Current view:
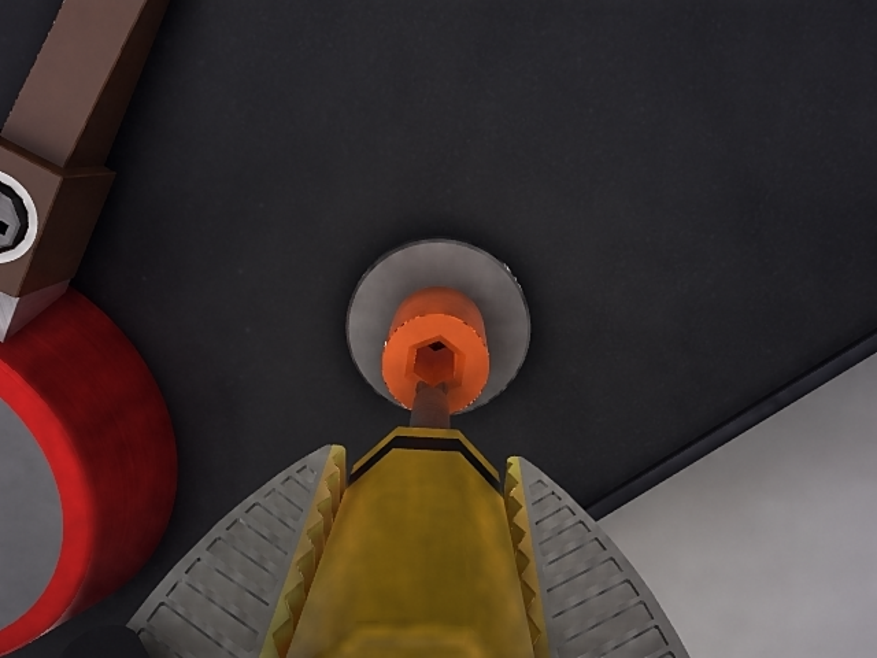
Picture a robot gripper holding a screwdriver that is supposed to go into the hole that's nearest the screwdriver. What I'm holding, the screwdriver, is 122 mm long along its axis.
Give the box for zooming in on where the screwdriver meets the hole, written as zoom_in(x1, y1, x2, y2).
zoom_in(340, 300, 520, 480)
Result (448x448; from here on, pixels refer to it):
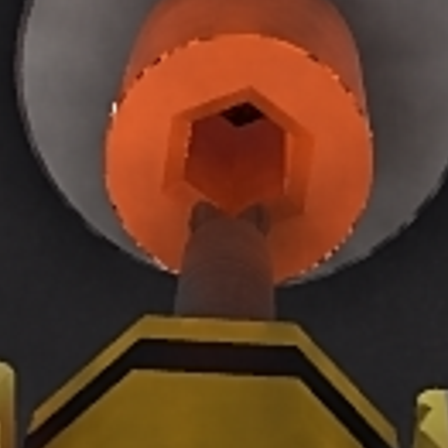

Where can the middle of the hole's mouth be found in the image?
(238, 164)

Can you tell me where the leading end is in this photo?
(230, 234)

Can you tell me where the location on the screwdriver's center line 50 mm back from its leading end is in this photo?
(217, 408)

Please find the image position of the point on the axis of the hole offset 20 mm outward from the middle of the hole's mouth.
(232, 236)

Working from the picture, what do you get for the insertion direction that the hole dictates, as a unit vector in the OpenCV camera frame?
[0.02, -0.28, 0.96]

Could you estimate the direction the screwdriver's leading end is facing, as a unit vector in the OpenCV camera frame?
[0.01, -0.17, 0.99]

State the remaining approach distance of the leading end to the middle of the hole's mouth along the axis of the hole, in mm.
2.0 mm

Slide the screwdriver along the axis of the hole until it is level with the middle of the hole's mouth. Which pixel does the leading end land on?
(230, 227)

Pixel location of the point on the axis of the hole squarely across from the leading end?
(237, 171)

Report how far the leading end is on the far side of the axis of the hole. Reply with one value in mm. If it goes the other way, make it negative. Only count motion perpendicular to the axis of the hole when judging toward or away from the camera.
7.0

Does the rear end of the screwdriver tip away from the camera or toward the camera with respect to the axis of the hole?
Toward

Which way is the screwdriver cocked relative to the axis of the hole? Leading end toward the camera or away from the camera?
Away

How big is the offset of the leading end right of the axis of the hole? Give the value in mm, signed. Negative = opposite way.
-0.3

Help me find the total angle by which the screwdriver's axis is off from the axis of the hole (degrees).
6 degrees
